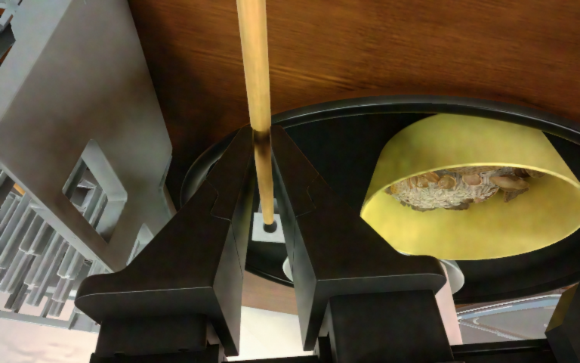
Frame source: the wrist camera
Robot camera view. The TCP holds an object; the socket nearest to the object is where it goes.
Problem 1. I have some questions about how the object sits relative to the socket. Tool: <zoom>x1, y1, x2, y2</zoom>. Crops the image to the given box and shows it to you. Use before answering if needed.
<zoom>210, 170, 310, 270</zoom>
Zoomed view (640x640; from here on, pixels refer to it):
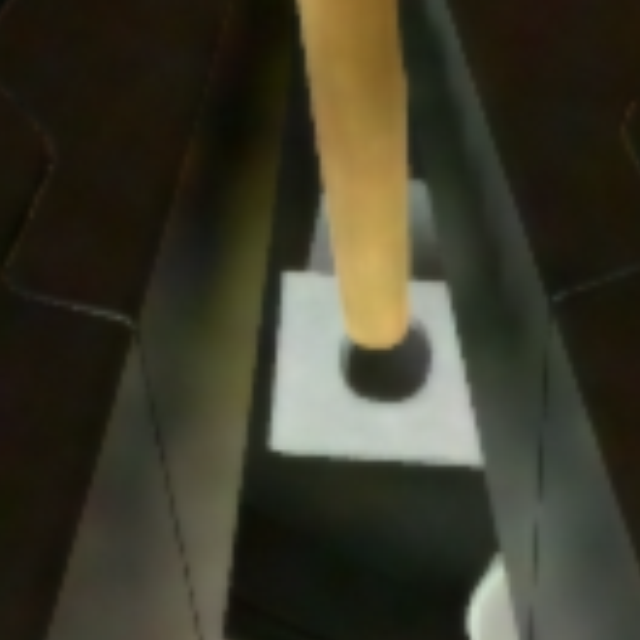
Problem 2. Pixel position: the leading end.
(377, 319)
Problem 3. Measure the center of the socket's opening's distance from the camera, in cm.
28.2 cm
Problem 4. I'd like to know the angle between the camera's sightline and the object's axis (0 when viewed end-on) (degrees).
16°
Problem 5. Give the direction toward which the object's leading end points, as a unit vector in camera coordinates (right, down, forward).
[-0.03, 0.36, 0.93]
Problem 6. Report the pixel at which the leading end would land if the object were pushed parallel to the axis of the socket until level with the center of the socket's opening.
(382, 334)
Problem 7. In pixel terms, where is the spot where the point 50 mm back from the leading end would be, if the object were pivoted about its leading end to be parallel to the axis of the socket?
(360, 278)
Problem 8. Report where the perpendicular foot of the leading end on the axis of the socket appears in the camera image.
(380, 343)
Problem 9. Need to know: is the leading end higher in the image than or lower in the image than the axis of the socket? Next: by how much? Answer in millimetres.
higher, 2.5 mm
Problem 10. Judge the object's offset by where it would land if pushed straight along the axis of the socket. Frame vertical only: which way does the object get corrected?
Toward the bottom
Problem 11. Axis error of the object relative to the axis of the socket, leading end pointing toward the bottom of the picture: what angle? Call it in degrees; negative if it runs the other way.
+12
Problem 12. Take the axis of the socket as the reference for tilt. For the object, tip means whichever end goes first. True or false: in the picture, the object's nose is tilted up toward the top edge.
False
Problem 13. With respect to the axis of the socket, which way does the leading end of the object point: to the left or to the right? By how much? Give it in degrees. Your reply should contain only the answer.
0°
